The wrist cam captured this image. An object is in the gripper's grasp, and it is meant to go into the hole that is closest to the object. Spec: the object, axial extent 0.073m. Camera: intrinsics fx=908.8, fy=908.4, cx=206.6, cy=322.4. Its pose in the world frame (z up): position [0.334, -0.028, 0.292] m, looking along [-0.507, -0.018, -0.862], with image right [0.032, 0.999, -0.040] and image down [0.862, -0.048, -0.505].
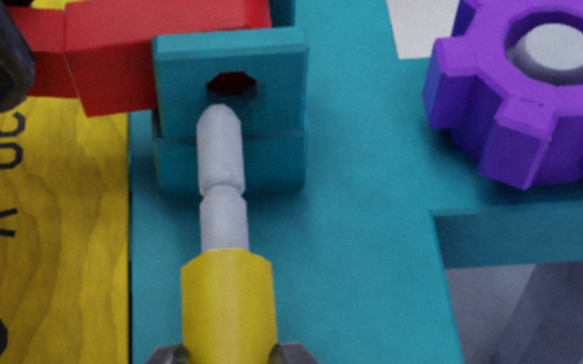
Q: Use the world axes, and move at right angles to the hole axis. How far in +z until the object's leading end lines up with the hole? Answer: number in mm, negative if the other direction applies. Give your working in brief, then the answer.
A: Move right ≈ 2.9 mm, along [0.00, 1.00, 0.02]
Move away from the camera ≈ -0.4 mm, along [-0.01, 0.02, -1.00]
z: 2.9 × 0.02 + -0.4 × -1.0 = 0.5 mm
=> 0.5
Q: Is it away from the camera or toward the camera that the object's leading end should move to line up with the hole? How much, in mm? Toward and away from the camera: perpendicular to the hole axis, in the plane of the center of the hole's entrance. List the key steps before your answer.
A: Leading end at (217, 112), hole at (232, 96)
Gap along the axis ≈ 3.5 mm
Pushed straight in, it lands at (217, 98)
Its miss has a component of 1.3 px away from the camera
Scale that way ≈ 3.82 px/mm
Offset = 1.3 / 3.82 = 0.3 mm
=> toward, 0.3 mm
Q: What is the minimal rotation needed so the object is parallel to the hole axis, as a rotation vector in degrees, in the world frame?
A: [0, -3, 0]
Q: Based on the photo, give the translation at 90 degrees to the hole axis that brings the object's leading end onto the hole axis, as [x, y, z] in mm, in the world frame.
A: [0.0, 2.9, 0.4]
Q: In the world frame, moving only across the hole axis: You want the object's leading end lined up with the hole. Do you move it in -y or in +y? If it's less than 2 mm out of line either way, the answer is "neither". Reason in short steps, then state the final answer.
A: Move right ≈ 2.9 mm, along [0.00, 1.00, 0.02]
Move away from the camera ≈ -0.4 mm, along [-0.01, 0.02, -1.00]
y: 2.9 × 1.0 + -0.4 × 0.02 = 2.9 mm
=> +y
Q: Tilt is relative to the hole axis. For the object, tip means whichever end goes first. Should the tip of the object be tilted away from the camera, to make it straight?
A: Yes
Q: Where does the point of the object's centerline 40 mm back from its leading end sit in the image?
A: (228, 302)
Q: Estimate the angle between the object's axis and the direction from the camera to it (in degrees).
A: 50 degrees
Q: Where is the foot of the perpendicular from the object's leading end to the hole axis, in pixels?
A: (233, 109)
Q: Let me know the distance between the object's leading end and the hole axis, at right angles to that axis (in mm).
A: 2.9 mm
